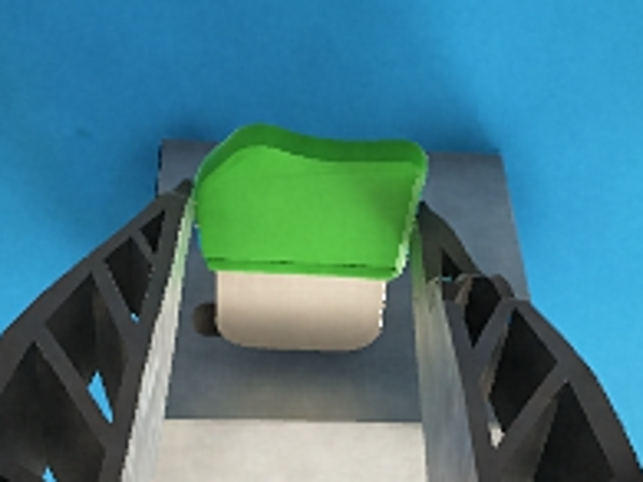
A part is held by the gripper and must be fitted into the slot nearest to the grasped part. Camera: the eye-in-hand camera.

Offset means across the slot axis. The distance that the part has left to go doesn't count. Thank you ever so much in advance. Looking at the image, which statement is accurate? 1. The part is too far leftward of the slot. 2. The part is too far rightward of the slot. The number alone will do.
2

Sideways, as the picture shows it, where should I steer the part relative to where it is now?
Further left

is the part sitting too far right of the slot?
yes

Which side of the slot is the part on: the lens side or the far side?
the lens side

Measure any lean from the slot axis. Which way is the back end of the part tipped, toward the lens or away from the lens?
Toward the lens
